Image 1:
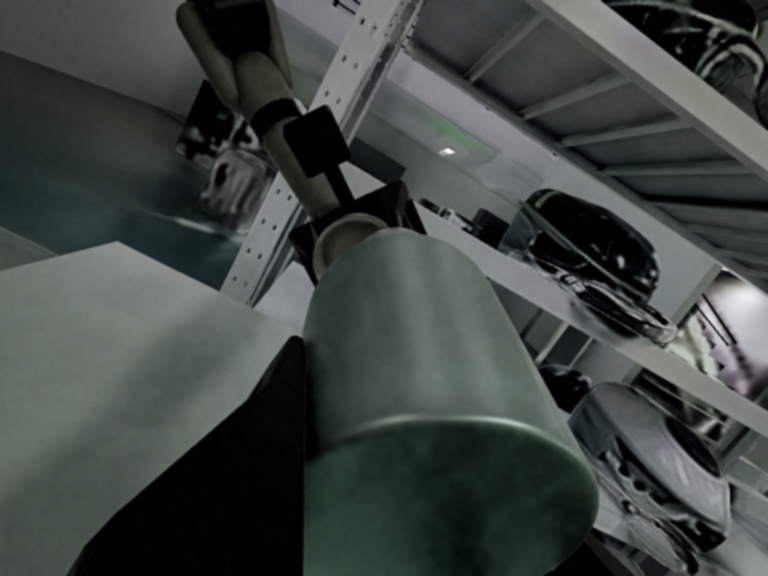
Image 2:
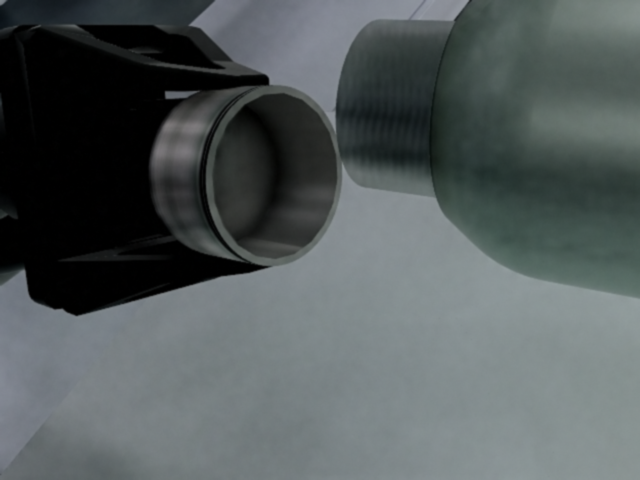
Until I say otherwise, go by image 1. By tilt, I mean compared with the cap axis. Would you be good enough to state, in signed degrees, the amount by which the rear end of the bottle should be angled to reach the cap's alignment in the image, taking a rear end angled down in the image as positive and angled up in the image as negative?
-15.5°
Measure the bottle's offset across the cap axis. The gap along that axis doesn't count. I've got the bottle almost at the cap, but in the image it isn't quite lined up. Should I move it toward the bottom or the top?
bottom
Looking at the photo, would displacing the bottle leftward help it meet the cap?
Yes
